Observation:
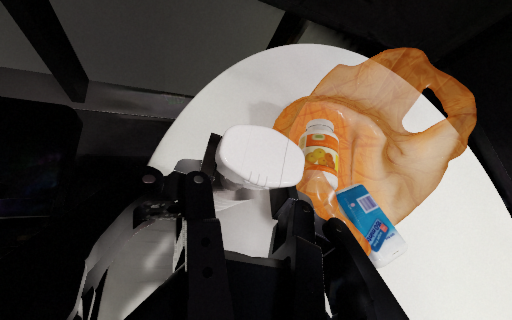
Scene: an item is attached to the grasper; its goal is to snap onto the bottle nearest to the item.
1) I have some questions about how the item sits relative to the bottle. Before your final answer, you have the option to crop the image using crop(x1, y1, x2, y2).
crop(200, 100, 330, 230)
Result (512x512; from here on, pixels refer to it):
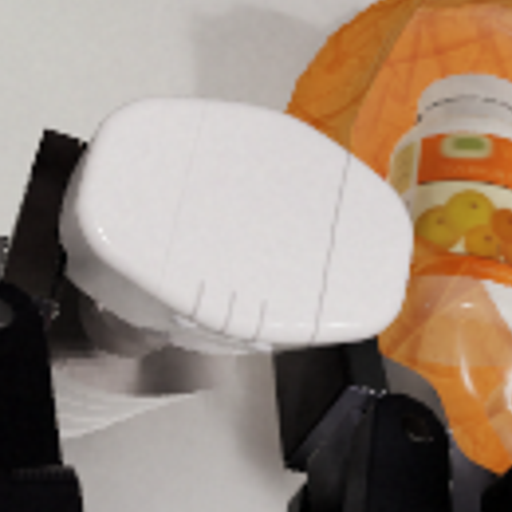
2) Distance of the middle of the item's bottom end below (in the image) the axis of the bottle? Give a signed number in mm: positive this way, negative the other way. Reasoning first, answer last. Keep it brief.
Leading end at (207, 248), bottle at (147, 292)
Gap along the axis ≈ 17.4 mm
Pushed straight on, it lands at (168, 279)
Its miss has a component of 16.2 px toward the top of the picture
Scale that way ≈ 5.66 px/mm
Offset = 16.2 / 5.66 = 2.9 mm
Answer: -2.9
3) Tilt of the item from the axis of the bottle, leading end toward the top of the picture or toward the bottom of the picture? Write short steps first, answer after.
Leading end at (207, 248)
20 mm back along its center line: (259, 219)
If it were straight, that would be at (266, 202)
The difference has a component of 17.8 px toward the bottom of the picture
At about 7.23 px/mm, that's 17.8 / 7.23 = 2.5 mm
Its tail end leans asin(2.5 / 20) = 7° that way, so its leading end points toward the top of the picture
Answer: Up
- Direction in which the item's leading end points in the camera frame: [-0.35, 0.20, 0.92]
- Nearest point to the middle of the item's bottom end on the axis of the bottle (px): (184, 263)
